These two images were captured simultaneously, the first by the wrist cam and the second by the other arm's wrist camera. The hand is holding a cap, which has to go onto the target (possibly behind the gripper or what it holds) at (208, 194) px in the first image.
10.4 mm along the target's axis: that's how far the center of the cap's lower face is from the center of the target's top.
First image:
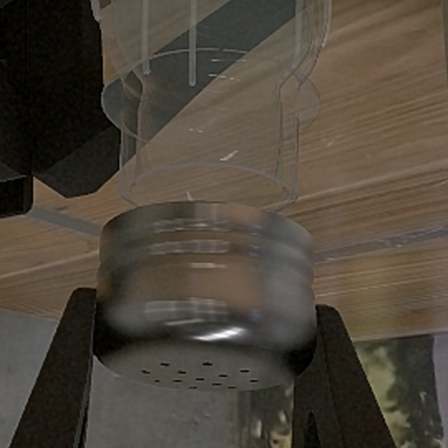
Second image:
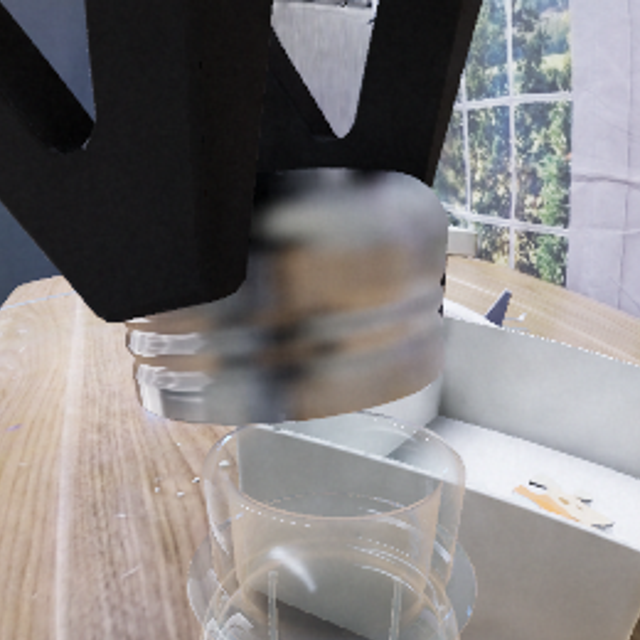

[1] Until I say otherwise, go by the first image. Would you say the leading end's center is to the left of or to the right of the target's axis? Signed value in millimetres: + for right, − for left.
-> 0.0
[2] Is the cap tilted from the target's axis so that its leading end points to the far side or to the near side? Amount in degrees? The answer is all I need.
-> Far side, 5 deg
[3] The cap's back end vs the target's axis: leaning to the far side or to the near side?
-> Near side
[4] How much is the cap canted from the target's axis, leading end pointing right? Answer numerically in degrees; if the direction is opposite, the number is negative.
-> 1
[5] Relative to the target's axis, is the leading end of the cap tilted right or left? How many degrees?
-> Right, 1 deg
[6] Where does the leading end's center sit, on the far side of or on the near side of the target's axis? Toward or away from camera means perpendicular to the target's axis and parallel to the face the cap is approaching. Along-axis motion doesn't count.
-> Near side
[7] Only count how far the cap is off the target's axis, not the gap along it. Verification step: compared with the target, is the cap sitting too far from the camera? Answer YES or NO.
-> NO
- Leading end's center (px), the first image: (207, 244)
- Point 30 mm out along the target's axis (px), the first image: (203, 375)
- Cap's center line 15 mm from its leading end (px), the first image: (202, 337)
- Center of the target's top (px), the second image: (334, 458)
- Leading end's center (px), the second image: (289, 365)
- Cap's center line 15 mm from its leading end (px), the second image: (274, 231)
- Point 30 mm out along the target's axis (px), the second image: (338, 187)
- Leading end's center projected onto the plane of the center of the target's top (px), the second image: (291, 449)
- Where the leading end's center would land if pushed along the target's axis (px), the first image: (208, 182)
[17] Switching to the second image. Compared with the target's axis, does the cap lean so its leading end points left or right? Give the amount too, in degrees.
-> Right, 5 deg
